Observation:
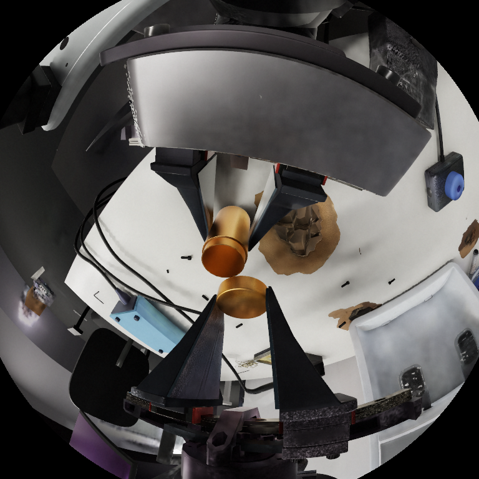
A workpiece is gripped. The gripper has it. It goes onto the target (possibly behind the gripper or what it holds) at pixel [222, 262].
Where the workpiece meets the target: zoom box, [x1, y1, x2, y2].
[170, 210, 320, 360]
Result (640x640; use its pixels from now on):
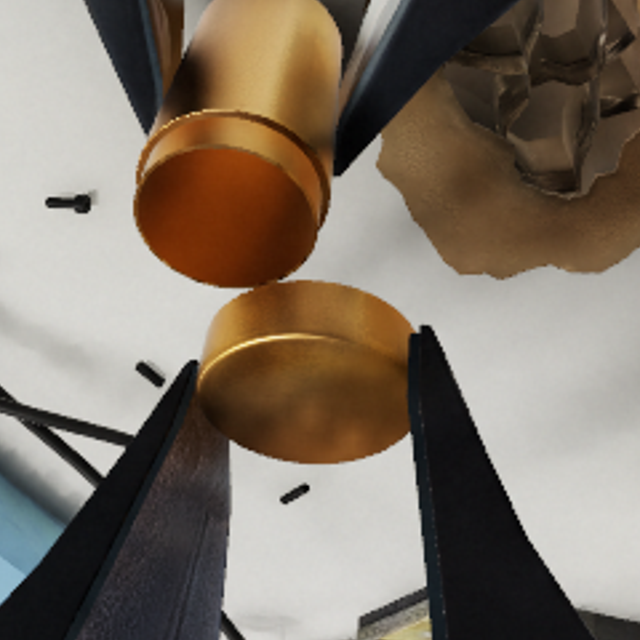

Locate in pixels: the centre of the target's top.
(224, 222)

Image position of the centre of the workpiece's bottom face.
(312, 354)

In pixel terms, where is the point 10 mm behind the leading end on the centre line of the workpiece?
(307, 406)

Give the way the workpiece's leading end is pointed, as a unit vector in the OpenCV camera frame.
[0.09, -0.55, 0.83]

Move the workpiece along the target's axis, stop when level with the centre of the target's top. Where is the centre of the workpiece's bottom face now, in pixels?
(319, 281)

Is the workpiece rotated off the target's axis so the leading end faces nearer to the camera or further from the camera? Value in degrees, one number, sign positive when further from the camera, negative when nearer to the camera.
-1

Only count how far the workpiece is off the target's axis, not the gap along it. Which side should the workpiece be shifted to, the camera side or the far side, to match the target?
The camera side, 9.8 mm.

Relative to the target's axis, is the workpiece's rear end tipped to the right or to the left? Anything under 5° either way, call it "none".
none
